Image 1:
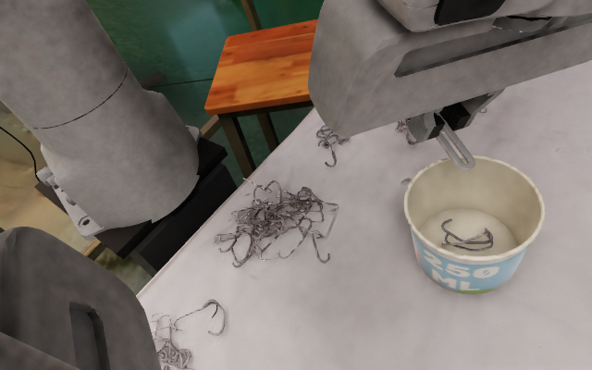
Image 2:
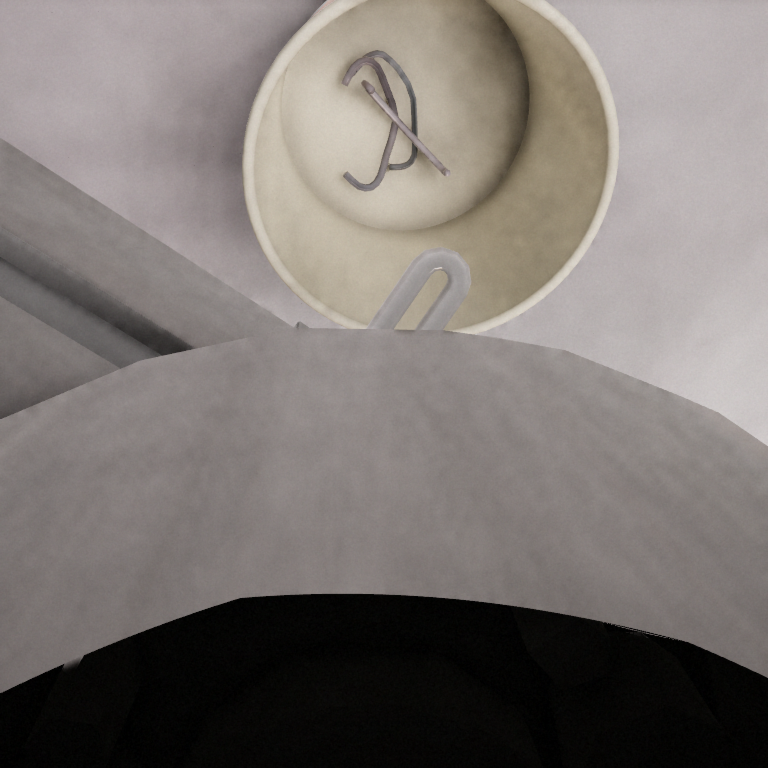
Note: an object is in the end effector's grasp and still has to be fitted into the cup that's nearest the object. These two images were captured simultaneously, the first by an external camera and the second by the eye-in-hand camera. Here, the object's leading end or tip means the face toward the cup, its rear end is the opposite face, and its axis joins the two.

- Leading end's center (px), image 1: [445, 138]
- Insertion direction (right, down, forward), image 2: [-0.08, -0.57, 0.82]
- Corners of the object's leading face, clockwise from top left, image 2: [428, 235], [480, 271], [333, 480], [282, 449]
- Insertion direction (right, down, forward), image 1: [0.24, 0.63, 0.74]
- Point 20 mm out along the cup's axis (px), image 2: [444, 213]
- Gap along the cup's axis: 41.8 mm
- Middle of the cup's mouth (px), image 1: [470, 201]
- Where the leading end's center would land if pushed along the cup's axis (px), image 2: [367, 278]

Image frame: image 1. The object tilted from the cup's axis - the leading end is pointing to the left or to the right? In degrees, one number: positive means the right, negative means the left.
-19

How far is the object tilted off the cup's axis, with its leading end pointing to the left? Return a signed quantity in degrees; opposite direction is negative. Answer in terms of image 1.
19
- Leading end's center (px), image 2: [379, 362]
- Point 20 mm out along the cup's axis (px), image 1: [473, 184]

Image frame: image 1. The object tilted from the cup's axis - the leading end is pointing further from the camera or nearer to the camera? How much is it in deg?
Further, 5°

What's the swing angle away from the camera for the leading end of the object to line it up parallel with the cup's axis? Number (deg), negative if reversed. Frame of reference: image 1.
-5
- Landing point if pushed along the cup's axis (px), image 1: [443, 176]
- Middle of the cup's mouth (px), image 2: [433, 183]

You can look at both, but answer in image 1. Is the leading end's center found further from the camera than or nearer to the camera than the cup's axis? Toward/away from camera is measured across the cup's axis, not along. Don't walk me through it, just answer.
Further

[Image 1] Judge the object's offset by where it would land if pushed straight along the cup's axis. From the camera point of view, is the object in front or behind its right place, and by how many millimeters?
Behind, 23.1 mm

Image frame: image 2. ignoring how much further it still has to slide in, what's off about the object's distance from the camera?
it's too far

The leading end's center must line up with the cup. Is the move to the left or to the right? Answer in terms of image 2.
Right

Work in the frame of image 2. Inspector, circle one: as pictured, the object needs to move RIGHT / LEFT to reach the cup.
Right
